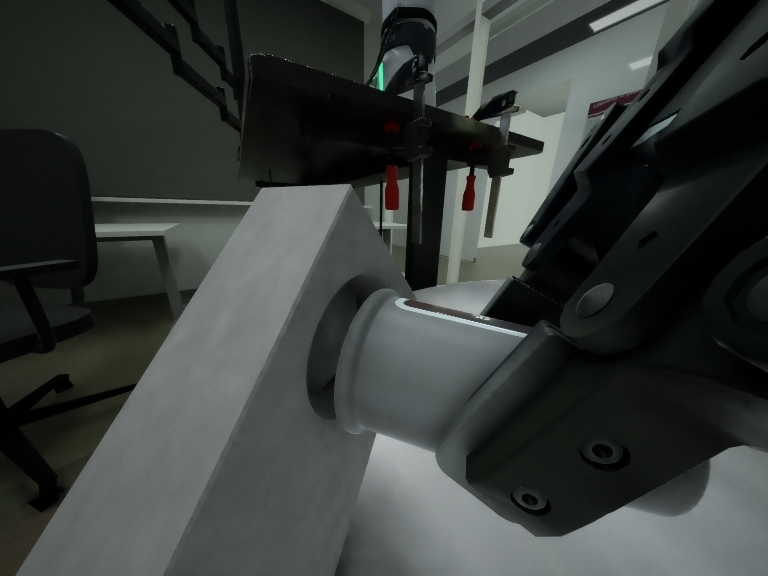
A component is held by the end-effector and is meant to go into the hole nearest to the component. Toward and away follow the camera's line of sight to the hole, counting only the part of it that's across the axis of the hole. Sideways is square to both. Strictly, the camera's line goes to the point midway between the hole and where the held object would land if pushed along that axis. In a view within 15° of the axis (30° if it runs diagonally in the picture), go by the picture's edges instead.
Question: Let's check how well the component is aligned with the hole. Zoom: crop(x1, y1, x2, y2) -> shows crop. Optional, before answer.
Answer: crop(220, 260, 500, 540)
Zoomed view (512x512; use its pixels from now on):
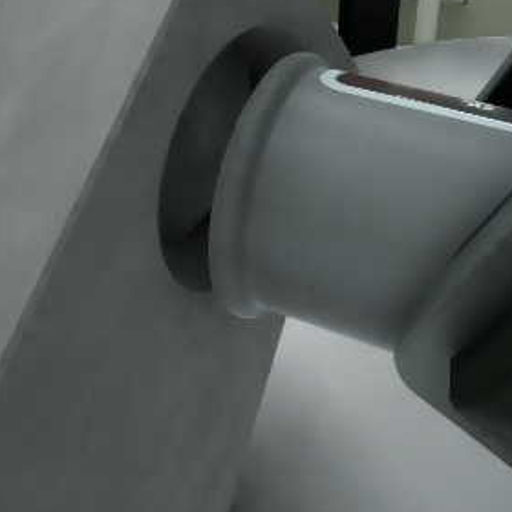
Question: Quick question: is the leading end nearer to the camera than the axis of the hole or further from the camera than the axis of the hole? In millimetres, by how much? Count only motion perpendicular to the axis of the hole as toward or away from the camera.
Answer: Further, 4 mm
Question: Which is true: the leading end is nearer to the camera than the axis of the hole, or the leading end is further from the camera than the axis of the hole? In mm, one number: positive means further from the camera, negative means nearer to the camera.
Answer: +4
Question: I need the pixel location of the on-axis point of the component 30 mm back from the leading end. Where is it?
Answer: (450, 225)
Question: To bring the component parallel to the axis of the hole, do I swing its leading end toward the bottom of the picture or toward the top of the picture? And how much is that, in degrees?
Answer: Up, 1 degree
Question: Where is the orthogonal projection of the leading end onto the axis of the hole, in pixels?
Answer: (270, 158)
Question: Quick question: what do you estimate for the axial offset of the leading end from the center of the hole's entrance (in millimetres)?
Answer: 3 mm
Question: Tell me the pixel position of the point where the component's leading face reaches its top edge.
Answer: (310, 58)
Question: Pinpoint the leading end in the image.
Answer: (277, 173)
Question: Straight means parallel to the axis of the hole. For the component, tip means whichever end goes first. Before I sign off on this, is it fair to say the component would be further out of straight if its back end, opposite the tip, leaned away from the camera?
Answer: Yes
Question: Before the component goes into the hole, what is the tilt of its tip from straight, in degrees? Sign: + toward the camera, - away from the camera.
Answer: +3°
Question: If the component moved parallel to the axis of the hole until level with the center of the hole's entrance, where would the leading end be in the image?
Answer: (261, 168)
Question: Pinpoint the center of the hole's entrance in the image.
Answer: (254, 153)
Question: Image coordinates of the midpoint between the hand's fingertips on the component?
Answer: (456, 274)
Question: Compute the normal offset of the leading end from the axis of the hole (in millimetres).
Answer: 5 mm
